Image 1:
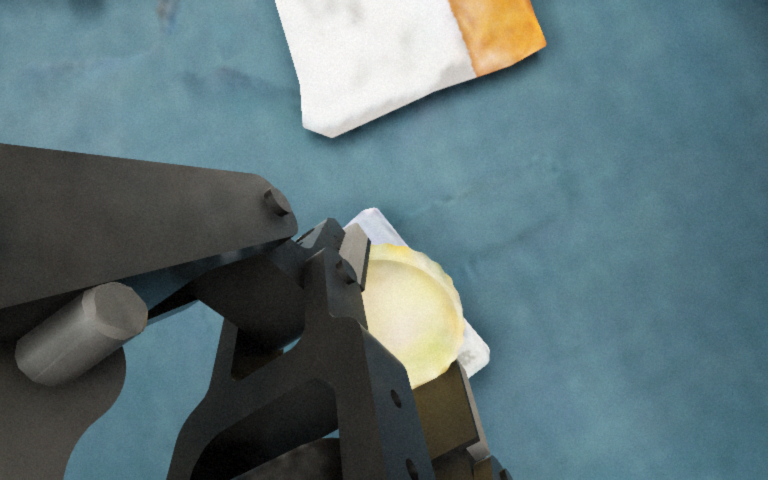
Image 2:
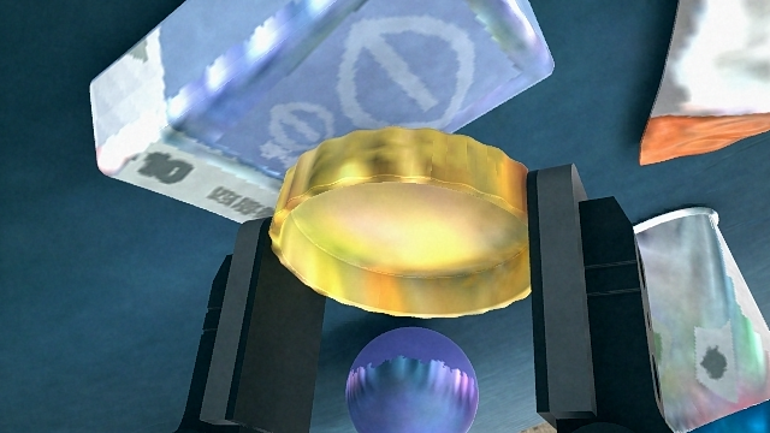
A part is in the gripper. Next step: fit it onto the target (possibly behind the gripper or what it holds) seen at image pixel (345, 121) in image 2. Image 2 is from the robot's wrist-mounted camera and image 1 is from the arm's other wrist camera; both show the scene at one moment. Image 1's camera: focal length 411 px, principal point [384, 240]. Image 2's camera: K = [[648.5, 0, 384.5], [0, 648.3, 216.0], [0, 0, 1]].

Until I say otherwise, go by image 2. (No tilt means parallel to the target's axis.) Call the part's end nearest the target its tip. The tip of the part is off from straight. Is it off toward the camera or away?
away
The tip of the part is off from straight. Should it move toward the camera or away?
toward
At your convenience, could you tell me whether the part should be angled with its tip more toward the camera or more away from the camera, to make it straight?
Toward
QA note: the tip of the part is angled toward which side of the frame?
Right
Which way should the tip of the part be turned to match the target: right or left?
Left
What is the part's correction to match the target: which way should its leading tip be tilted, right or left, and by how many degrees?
Left, 22.8 degrees
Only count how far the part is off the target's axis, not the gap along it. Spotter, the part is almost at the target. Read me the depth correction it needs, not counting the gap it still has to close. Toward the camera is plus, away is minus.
+7.6 mm
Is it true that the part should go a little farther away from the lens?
No
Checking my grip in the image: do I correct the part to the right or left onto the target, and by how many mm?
Left, 5.7 mm
